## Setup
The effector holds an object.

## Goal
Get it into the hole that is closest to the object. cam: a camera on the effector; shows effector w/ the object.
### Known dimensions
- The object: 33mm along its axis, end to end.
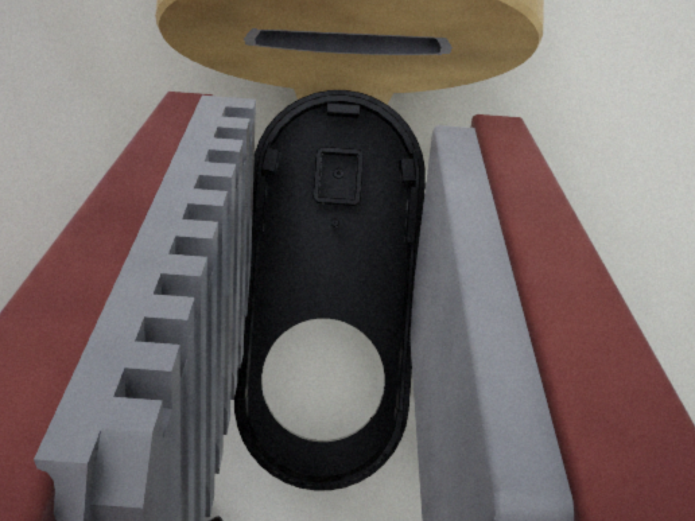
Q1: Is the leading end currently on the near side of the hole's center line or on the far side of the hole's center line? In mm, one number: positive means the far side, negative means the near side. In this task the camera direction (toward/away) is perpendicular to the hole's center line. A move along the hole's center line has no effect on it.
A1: -1.6

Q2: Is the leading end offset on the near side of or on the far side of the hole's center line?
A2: Near side

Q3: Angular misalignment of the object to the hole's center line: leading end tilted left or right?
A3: Right

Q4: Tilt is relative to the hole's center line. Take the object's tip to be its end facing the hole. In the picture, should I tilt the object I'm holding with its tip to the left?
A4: Yes

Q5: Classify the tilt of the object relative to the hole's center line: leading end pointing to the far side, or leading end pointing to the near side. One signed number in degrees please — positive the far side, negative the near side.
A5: -6

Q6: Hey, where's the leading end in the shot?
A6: (344, 89)

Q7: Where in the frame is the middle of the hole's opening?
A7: (348, 43)

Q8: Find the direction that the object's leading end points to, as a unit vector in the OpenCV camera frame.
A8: [0.08, -1.00, 0.02]

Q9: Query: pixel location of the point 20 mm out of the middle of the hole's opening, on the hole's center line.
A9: (337, 281)

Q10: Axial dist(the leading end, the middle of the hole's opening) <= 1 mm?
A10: No

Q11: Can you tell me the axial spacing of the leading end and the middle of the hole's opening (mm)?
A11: 4.4 mm

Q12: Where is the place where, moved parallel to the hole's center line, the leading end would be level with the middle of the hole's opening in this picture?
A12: (347, 37)
